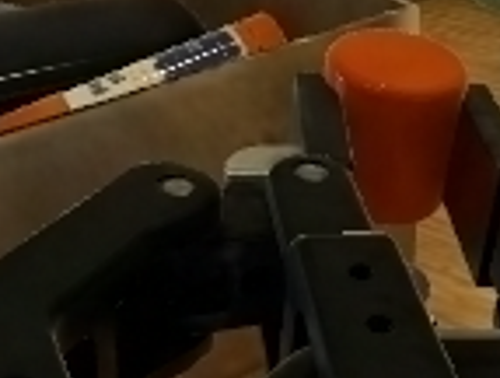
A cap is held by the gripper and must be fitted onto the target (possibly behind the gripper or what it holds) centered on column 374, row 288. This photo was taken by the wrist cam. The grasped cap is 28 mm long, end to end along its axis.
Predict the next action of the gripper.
Swing the cap's top 10° left, pivoting on its leading end. Move the cap 0.8 mm left and 12.1 mm towards the camera. Then guide it straight on.
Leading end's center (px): (376, 185)
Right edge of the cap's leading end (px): (443, 192)
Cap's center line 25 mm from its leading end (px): (397, 72)
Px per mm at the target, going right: 5.2
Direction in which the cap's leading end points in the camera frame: [-0.09, 0.89, 0.45]
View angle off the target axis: 51°
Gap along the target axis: 16.0 mm
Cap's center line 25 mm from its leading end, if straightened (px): (373, 69)
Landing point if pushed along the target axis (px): (378, 251)
